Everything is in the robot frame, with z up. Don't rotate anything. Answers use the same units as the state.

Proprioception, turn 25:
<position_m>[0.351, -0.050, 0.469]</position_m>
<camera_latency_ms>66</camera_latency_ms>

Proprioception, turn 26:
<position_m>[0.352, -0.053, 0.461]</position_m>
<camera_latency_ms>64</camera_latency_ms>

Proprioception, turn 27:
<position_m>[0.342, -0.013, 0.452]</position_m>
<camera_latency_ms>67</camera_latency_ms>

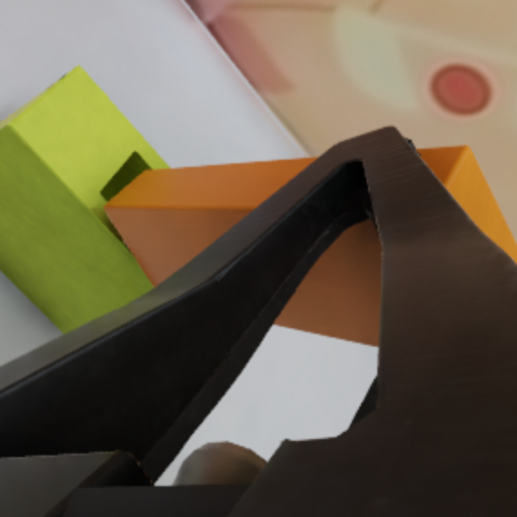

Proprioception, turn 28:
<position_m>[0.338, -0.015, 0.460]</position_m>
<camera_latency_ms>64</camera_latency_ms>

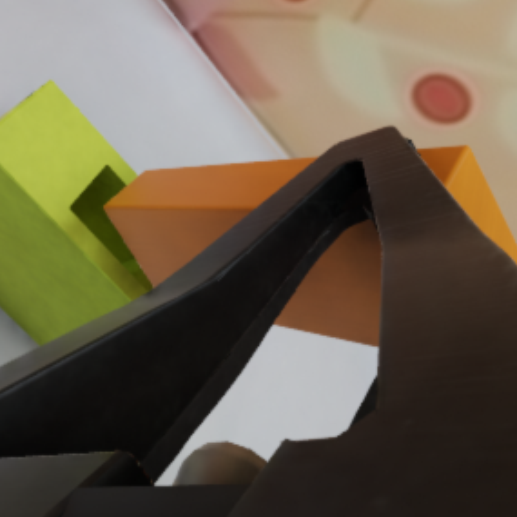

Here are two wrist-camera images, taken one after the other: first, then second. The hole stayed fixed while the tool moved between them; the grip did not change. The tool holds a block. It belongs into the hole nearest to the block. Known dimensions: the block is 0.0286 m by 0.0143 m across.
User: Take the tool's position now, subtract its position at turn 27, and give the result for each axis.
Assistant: [-0.004, -0.002, 0.008]
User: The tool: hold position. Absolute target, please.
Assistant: [0.338, -0.015, 0.460]
